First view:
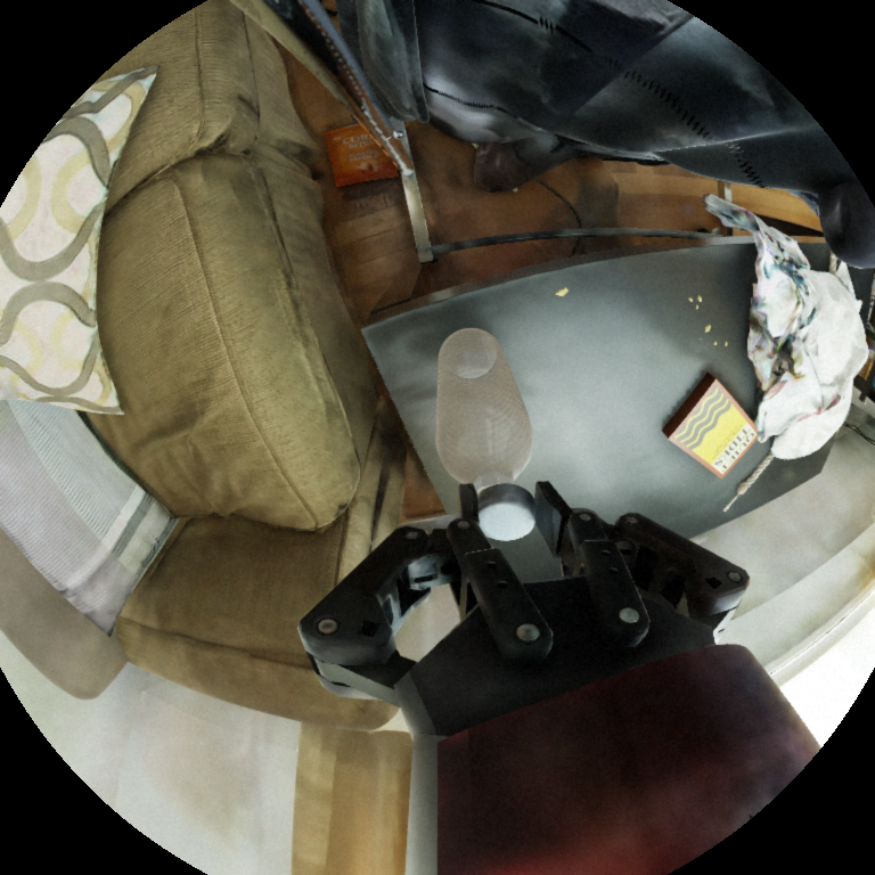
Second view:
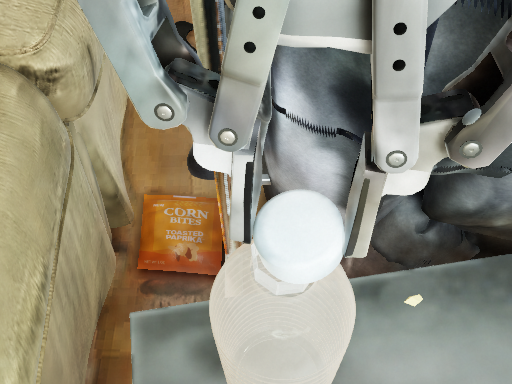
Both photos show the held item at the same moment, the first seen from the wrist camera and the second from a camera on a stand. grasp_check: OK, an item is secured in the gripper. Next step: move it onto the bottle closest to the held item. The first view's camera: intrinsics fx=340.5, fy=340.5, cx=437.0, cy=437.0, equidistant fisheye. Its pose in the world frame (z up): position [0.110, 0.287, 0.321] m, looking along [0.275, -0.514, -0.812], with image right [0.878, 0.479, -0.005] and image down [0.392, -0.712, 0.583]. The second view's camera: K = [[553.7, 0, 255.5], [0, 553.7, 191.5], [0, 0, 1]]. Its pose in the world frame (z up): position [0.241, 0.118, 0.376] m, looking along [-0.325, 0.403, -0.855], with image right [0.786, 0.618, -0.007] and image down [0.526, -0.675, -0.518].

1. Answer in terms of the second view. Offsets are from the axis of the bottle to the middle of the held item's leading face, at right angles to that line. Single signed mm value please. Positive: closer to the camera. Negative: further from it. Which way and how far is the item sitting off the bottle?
-2.1
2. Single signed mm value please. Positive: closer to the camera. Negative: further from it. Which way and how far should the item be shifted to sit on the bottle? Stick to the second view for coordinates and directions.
2.1
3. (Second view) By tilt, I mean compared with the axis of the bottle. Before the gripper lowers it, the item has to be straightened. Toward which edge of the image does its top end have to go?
Right
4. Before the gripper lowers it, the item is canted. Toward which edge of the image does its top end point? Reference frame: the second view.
Left
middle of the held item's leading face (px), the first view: [505, 504]
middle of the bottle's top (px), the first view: [494, 500]
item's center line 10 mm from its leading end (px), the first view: [504, 518]
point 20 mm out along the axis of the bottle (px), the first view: [498, 530]
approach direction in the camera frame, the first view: [0.01, -0.58, 0.81]
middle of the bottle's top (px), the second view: [285, 253]
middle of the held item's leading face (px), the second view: [301, 244]
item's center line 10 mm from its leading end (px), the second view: [297, 230]
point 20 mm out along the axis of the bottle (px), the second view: [287, 227]
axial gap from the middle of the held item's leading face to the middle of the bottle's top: 4.9 mm
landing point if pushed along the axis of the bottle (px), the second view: [300, 250]
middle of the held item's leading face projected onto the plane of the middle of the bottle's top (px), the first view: [504, 497]
